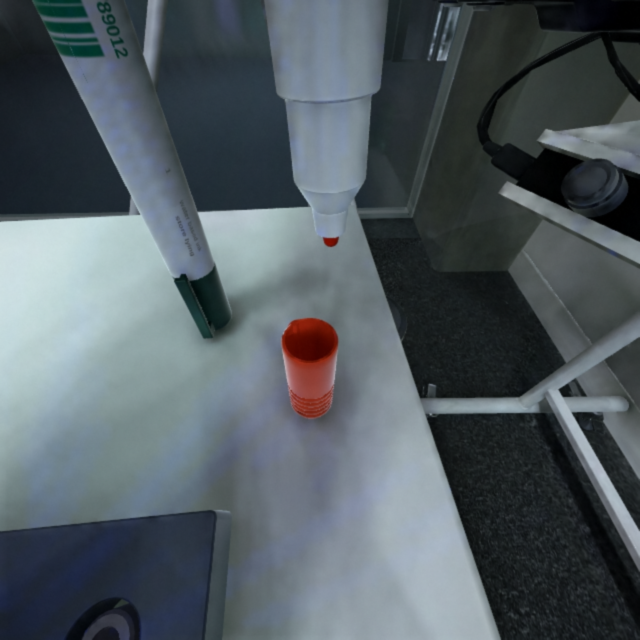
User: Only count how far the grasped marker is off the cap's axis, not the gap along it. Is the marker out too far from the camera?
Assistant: Yes
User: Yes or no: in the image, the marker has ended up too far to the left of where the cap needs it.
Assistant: No
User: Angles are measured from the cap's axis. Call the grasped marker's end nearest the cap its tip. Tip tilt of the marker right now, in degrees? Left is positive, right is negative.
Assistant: -3°
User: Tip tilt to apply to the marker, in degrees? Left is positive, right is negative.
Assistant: +3°
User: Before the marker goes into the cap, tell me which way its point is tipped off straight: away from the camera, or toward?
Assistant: Toward
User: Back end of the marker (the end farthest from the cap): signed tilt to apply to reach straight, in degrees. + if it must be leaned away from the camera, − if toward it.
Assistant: -5°
